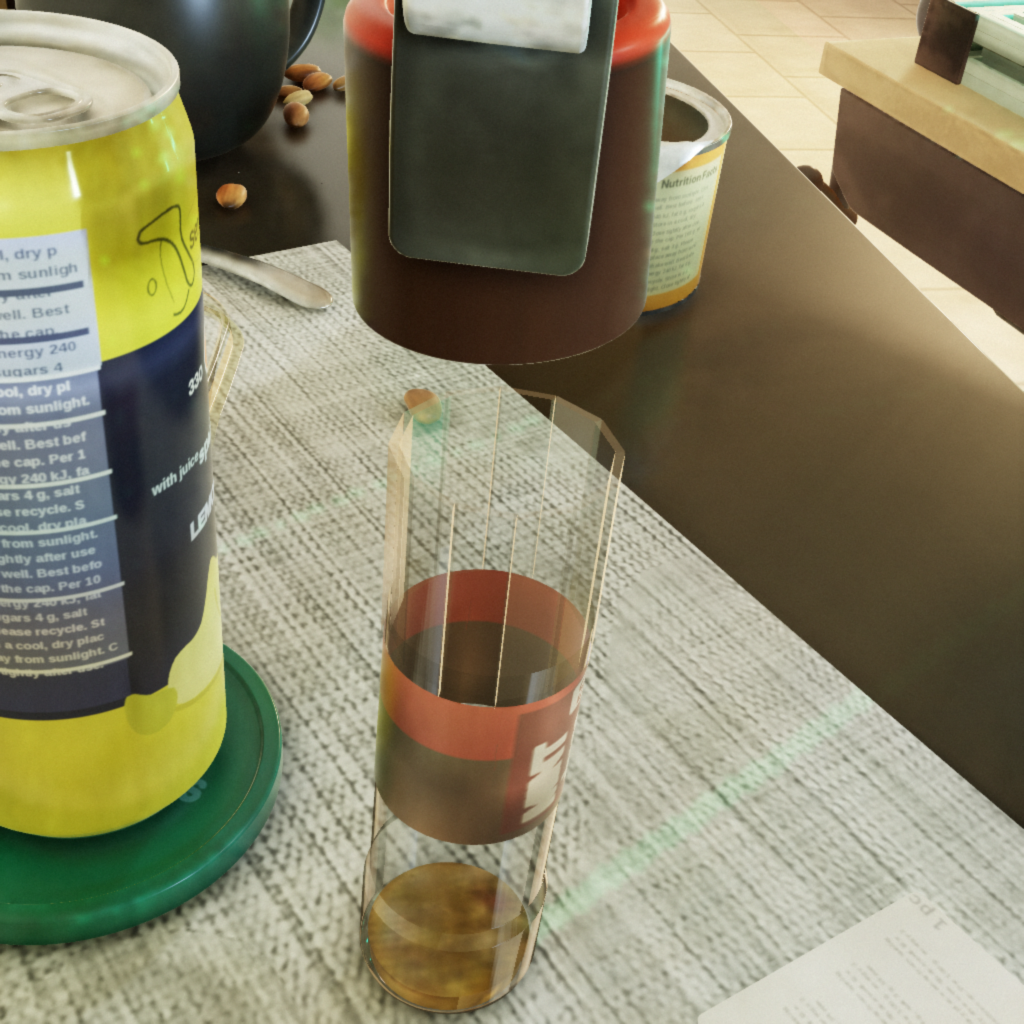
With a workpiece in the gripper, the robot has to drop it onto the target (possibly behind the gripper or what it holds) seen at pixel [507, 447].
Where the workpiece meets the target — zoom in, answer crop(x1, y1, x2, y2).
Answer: crop(210, 150, 690, 630)
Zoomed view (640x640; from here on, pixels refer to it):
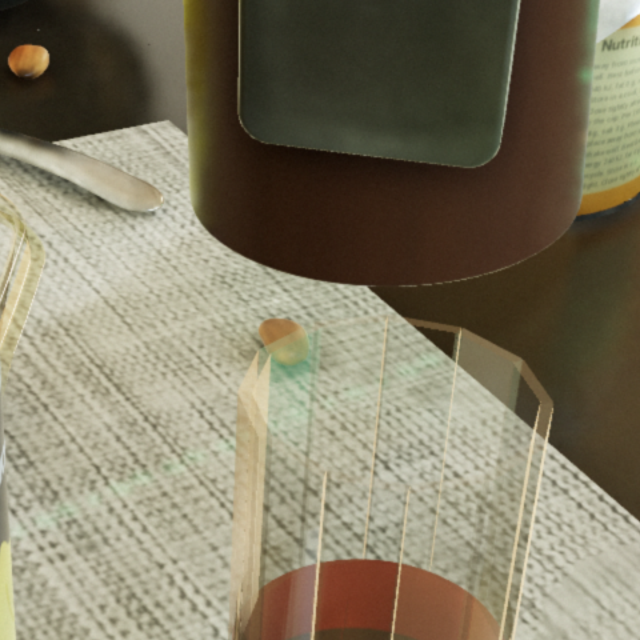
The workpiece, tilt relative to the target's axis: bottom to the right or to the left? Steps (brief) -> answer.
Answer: Bottom at (386, 189)
10 mm back along its center line: (386, 96)
If it were straight, that would be at (394, 95)
The difference has a component of 8.1 px to the left
At about 10.41 px/mm, that's 8.1 / 10.41 = 0.8 mm
Its upper end leans asin(0.8 / 10) = 5° that way, so its bottom points to the right
So: right
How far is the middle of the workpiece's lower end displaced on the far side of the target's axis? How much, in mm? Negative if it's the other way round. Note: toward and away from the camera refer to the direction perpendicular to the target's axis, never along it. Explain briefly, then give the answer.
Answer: Bottom at (386, 189), target at (396, 396)
Gap along the axis ≈ 21.7 mm
Pushed straight on, it lands at (369, 371)
Its miss has a component of 22.5 px further from the camera
Scale that way ≈ 5.2 px/mm
Offset = 22.5 / 5.2 = 4.3 mm
So: +4.3
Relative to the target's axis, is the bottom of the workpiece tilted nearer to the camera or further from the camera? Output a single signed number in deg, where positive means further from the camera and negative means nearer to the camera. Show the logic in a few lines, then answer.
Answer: Bottom at (386, 189)
10 mm back along its center line: (386, 96)
If it were straight, that would be at (394, 95)
The difference has a component of 0.6 px nearer to the camera
At about 4.37 px/mm, that's 0.6 / 4.37 = 0.1 mm
Its upper end leans asin(0.1 / 10) = 1° that way, so its bottom points further from the camera
So: +1
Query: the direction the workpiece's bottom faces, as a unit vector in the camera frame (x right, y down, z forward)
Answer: [-0.01, 0.80, 0.60]
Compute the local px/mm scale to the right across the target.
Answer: 9.5
